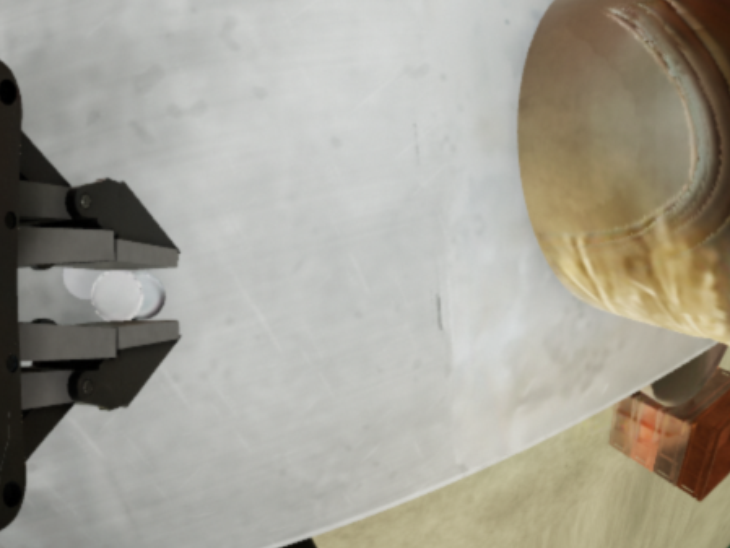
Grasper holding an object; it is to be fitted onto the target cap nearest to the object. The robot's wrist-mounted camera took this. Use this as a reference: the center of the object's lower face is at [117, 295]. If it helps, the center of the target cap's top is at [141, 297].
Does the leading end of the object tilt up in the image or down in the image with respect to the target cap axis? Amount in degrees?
Unclear from this view: somewhere between 7° down and 38° down. I'd look again from closer, or from another side.
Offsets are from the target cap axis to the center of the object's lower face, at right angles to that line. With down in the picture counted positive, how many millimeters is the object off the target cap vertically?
-6.3 mm
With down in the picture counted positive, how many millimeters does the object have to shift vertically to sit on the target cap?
6.3 mm
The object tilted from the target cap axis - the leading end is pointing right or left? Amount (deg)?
Can't tell exactly from this view: probably between 8° left and 24° right. I'd look again from closer, or from another side.
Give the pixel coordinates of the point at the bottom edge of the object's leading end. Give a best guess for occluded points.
[121, 322]
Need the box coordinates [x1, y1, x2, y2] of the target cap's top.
[118, 273, 165, 320]
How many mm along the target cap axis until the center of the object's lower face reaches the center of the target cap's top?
Unclear from nearly end-on: about 15 to 36 mm. A look from the side would settle it.
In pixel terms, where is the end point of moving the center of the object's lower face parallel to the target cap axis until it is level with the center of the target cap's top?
[120, 284]
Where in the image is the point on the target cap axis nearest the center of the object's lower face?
[141, 309]
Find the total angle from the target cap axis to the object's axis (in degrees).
13°
